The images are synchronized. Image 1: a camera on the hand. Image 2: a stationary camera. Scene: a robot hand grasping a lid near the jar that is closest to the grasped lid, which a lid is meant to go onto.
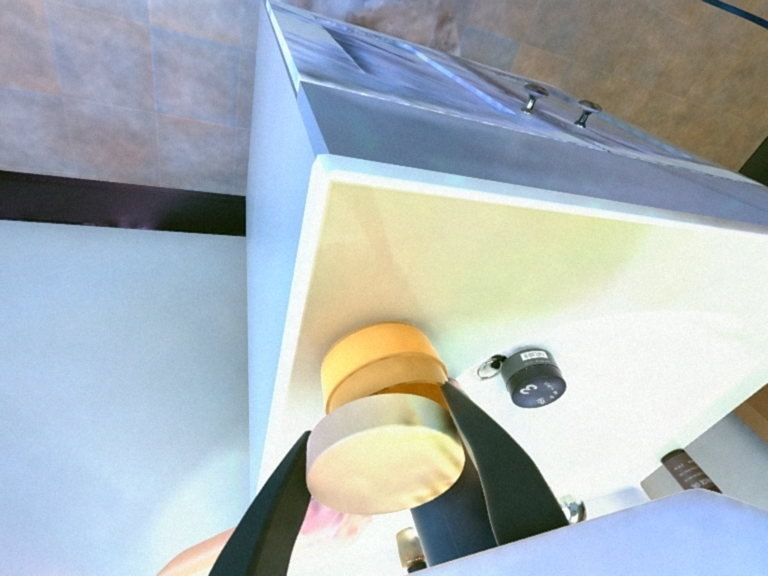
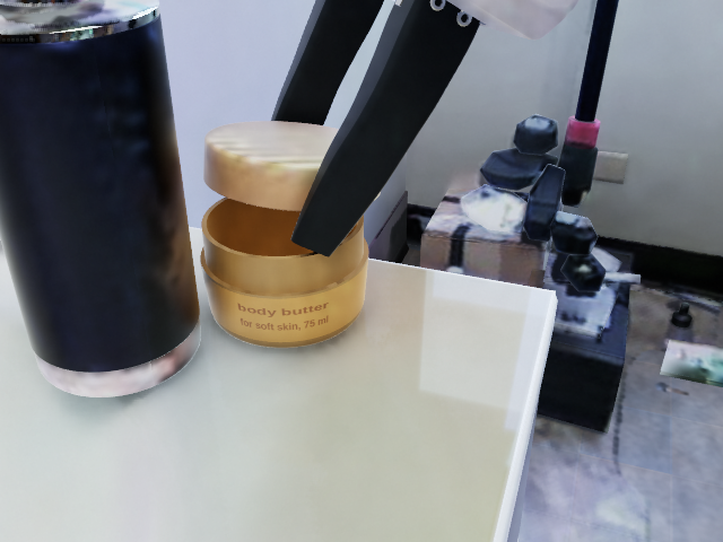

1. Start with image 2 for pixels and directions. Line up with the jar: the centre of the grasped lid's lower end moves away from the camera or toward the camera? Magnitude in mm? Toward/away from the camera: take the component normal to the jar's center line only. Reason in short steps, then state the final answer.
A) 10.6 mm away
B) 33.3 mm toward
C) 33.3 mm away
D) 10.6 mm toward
Image 2: leading end at (293, 182), jar at (283, 218)
Image 1: leading end at (382, 442), jar at (397, 420)
Let g be the gap along the axis, d the offset away from image 2's camera, and s the offset to the right in image 2
s ≈ 4.8 mm
In image 2 it looks 14.2 mm out along the axis: 0.89 g + 0.46 d = 14.2
In image 1 it looks -10.4 mm across the axis (right is positive): -1.0 d + 0.05 s = -10.4
Solving: g = 10.5 mm, d = 10.6 mm
Answer: D
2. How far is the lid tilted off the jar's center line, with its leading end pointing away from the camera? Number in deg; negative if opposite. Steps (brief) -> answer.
If it were straight, the lid would be seen about 65° from end-on
It's seen about 73° from end-on
Its tail end leans 73 - 65 = 8° away from the camera, so its leading end points toward the camera
Answer: -8
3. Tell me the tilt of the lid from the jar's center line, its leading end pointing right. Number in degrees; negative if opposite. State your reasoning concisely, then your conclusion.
Leading end at (293, 182)
10 mm back along its center line: (294, 159)
If it were straight, that would be at (291, 160)
The difference has a component of 2.9 px right
At about 2.48 px/mm, that's 2.9 / 2.48 = 1.2 mm
Its tail end leans asin(1.2 / 10) = 7° that way, so its leading end points left
Answer: -7
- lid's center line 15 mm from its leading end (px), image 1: (386, 471)
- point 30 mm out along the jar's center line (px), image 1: (417, 477)
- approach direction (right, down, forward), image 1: [-0.29, -0.63, 0.72]
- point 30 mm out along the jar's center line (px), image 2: (279, 148)
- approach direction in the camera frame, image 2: [0.00, 0.85, 0.52]
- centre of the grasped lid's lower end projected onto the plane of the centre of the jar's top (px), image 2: (294, 205)
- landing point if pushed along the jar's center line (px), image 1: (376, 423)
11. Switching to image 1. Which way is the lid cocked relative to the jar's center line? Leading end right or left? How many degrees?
right, 8°
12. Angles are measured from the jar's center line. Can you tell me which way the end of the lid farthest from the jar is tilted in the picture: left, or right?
Left
